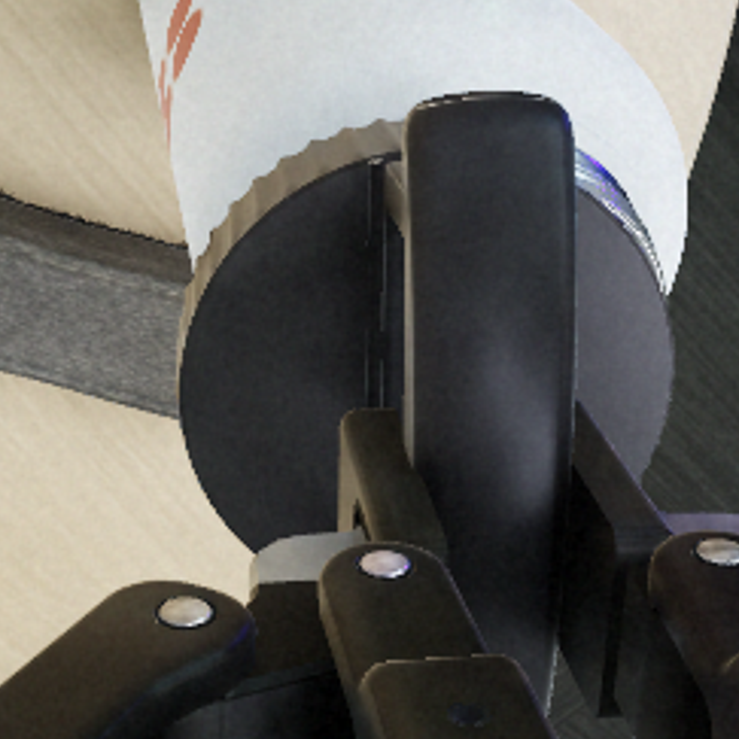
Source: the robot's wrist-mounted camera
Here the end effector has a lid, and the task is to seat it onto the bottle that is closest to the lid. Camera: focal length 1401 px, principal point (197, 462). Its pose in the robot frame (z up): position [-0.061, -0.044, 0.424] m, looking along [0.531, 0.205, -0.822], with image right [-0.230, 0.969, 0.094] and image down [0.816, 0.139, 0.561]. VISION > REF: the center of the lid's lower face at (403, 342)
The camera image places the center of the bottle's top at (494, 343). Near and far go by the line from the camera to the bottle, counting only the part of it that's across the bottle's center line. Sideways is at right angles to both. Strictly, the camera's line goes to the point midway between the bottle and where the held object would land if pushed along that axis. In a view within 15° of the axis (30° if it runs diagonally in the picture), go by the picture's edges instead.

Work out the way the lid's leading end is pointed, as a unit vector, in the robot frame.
[0.14, 0.12, -0.98]
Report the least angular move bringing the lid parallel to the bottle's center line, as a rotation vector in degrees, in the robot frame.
[-7, 8, 0]
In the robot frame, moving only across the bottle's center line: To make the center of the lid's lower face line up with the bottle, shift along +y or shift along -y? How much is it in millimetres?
+y, 20 mm
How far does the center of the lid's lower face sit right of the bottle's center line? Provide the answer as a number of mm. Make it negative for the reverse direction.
-12
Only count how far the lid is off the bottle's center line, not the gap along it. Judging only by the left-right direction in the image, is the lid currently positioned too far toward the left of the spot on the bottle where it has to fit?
Yes
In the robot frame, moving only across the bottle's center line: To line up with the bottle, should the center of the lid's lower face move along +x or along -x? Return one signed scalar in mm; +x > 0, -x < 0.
4
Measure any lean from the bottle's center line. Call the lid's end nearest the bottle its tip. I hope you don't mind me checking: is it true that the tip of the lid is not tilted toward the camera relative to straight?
Yes
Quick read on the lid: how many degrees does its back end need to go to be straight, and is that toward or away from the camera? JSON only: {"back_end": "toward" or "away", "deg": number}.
{"back_end": "away", "deg": 10}
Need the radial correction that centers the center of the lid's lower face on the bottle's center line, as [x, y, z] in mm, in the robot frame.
[3.8, 19.9, 0.0]
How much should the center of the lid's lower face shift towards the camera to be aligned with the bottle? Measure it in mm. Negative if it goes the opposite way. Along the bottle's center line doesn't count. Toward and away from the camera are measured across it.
-16
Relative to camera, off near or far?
Near
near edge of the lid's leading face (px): (302, 143)
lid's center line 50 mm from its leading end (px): (465, 489)
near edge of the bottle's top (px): (427, 200)
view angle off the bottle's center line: 34°
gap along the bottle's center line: 13 mm
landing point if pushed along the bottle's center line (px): (386, 303)
